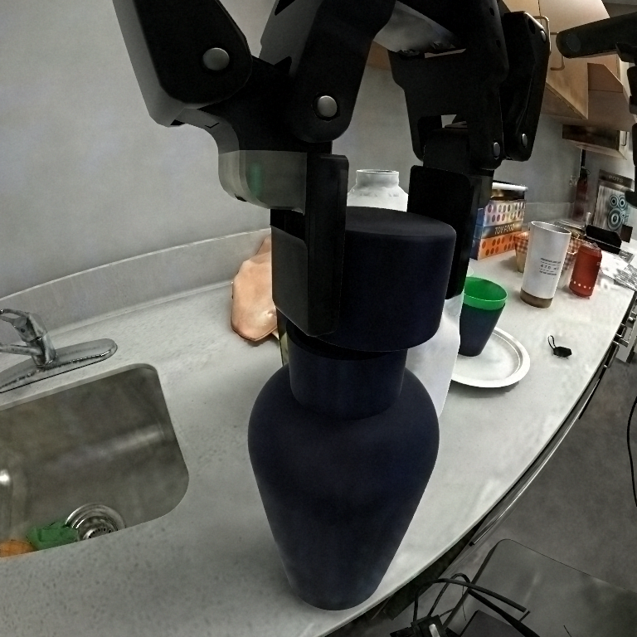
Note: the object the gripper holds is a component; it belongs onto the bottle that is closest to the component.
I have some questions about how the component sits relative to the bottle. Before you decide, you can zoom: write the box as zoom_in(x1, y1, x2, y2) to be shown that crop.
zoom_in(220, 160, 490, 430)
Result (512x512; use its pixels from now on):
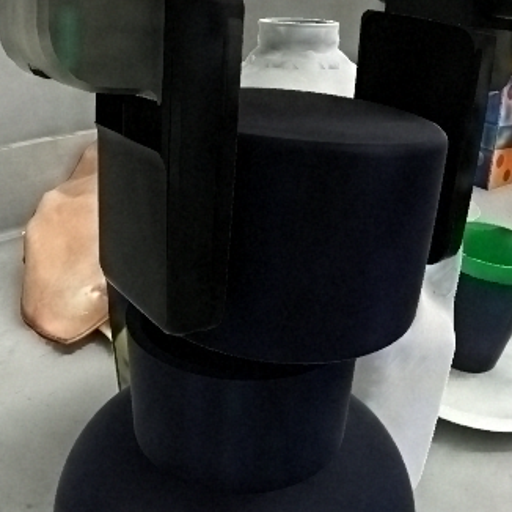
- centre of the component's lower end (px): (276, 290)
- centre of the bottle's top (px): (243, 310)
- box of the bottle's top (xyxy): [124, 260, 360, 379]
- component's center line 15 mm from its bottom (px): (286, 195)
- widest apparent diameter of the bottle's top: 235 px
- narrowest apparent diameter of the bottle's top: 119 px
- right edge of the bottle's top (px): (361, 316)
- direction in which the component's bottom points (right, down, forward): [-0.03, 0.89, 0.46]
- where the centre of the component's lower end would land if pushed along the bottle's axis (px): (275, 312)
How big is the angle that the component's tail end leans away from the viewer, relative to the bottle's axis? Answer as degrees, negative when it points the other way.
1.8
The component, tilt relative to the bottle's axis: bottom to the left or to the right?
left
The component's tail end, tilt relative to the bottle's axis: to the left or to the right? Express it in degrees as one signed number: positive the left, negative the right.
-2.8
